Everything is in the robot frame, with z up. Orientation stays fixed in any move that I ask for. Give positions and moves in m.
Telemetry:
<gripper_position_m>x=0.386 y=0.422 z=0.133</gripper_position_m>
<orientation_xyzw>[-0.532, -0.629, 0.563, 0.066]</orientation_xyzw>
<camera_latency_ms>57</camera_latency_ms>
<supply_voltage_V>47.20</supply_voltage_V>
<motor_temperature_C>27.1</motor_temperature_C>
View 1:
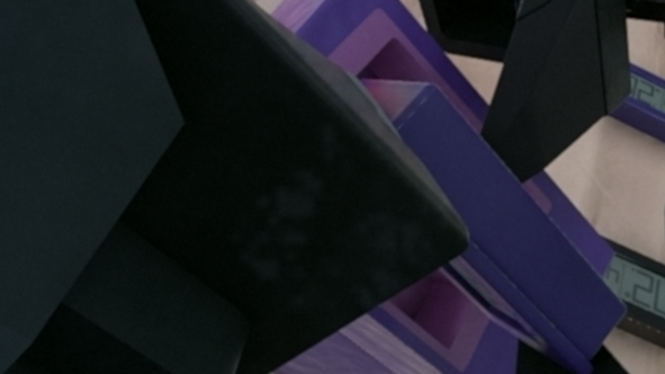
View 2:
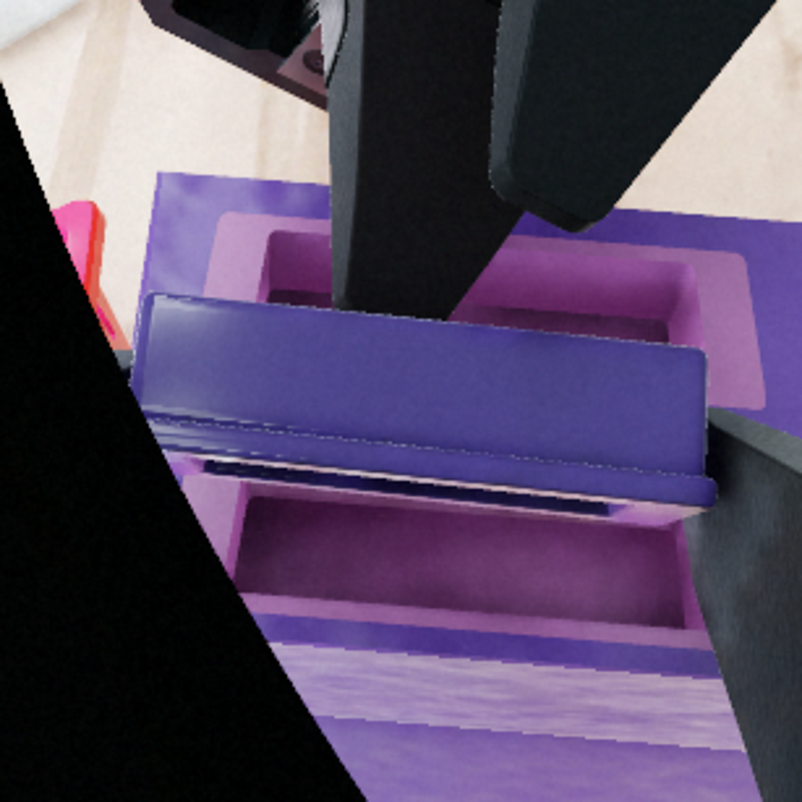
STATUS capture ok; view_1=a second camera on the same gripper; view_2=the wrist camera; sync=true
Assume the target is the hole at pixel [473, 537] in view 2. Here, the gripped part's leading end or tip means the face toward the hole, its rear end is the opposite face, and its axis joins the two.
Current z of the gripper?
0.133
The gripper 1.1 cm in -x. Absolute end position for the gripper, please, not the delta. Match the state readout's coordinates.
x=0.375 y=0.422 z=0.133
